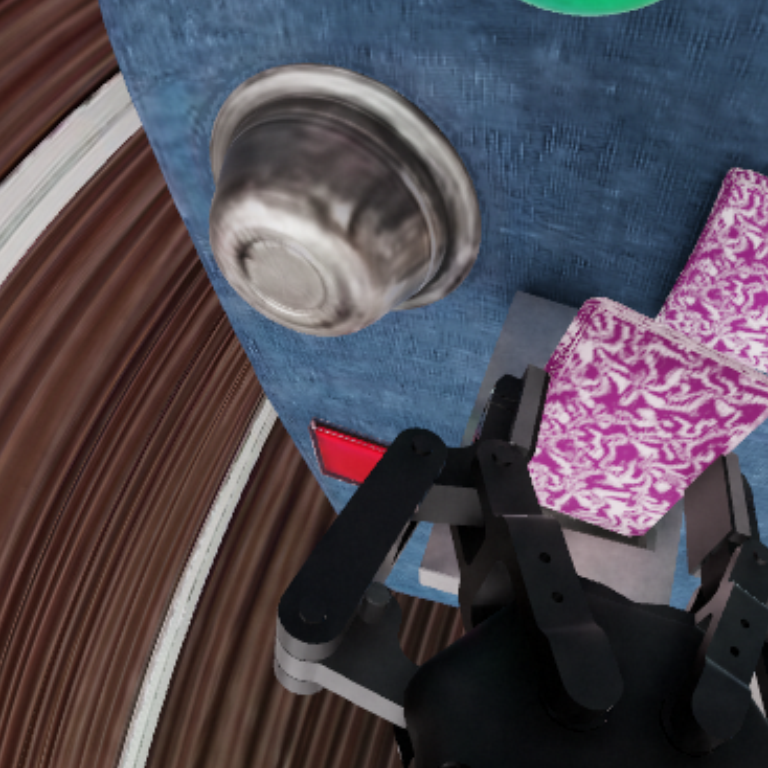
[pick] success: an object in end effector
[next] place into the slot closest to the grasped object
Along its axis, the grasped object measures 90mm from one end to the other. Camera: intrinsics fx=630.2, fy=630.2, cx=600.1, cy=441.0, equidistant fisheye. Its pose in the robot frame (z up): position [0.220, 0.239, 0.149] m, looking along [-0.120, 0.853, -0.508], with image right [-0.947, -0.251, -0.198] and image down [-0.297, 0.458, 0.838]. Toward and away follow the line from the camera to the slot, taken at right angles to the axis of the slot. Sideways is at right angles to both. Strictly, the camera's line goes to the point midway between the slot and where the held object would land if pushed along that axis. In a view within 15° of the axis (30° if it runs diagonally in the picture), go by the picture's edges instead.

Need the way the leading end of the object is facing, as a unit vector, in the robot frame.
[0.17, 0.97, 0.18]
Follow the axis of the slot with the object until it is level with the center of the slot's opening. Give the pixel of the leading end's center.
(558, 511)
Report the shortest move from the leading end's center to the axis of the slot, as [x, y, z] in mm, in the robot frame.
[-3.0, 0.0, 1.1]
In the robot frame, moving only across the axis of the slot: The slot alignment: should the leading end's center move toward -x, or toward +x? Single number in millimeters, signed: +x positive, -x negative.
-3.0
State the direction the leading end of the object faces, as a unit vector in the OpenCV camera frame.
[-0.44, 0.55, 0.71]
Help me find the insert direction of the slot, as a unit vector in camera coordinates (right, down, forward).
[-0.25, 0.46, 0.85]
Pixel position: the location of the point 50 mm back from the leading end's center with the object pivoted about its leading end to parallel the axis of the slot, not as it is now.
(594, 443)
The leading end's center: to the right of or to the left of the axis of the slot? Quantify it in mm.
left, 3.2 mm
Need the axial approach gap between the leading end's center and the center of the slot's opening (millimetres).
4.2 mm
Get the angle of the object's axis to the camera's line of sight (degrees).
38°
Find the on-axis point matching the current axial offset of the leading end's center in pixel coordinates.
(567, 512)
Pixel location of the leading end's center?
(560, 507)
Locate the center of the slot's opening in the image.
(565, 516)
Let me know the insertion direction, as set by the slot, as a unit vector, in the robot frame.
[0.00, 1.00, 0.00]
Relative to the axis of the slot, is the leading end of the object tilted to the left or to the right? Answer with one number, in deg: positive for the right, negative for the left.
-7
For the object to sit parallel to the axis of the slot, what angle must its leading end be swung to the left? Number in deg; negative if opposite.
-7
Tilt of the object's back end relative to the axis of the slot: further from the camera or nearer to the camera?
further
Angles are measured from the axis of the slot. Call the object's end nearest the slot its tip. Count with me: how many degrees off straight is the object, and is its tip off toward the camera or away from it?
13 degrees, toward the camera.
